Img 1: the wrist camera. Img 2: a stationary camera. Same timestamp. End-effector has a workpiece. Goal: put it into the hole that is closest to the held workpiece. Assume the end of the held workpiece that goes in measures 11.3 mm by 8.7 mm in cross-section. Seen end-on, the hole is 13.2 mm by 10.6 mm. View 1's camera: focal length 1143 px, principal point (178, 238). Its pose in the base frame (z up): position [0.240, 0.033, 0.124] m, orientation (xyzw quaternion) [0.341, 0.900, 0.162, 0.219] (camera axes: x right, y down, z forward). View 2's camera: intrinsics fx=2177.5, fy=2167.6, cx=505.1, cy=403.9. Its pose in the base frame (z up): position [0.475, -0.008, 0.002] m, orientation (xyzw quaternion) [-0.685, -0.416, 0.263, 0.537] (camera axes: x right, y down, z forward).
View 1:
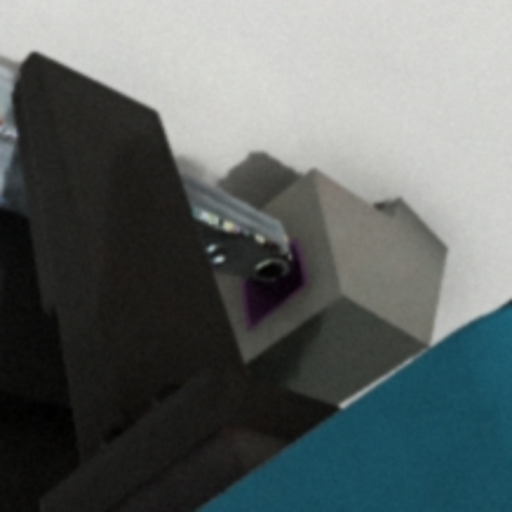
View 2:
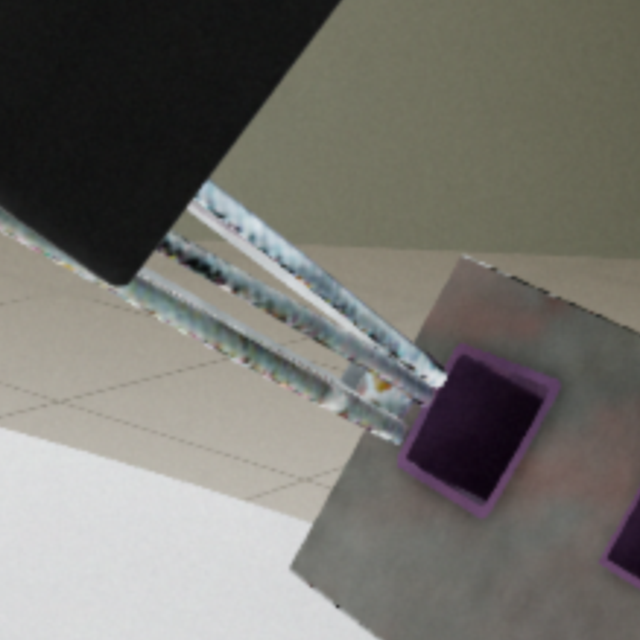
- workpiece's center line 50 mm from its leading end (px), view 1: (40, 155)
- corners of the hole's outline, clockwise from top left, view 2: (464, 344), (551, 389), (485, 508), (402, 457)
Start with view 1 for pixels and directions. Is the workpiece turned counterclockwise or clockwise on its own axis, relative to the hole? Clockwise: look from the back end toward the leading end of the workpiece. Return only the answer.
clockwise
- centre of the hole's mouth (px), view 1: (273, 284)
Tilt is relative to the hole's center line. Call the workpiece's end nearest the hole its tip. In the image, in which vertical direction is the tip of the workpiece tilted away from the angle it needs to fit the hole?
Up
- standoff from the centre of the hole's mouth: 2 mm
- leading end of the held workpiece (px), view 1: (283, 260)
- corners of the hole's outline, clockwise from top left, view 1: (243, 281), (295, 241), (305, 286), (250, 326)
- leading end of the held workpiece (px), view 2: (417, 401)
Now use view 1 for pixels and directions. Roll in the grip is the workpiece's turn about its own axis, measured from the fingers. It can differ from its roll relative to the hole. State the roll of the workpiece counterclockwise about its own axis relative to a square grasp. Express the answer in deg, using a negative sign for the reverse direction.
-5
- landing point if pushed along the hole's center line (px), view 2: (439, 413)
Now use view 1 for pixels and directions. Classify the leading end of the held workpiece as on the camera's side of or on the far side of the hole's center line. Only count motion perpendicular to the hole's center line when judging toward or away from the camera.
camera's side
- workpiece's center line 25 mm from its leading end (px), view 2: (192, 255)
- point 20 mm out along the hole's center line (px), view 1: (190, 236)
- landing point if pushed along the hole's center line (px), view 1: (292, 266)
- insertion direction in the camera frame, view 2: [0.71, 0.39, 0.59]
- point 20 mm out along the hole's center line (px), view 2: (280, 319)
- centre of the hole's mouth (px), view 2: (474, 424)
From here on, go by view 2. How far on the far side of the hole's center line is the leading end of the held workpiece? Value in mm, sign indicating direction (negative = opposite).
5
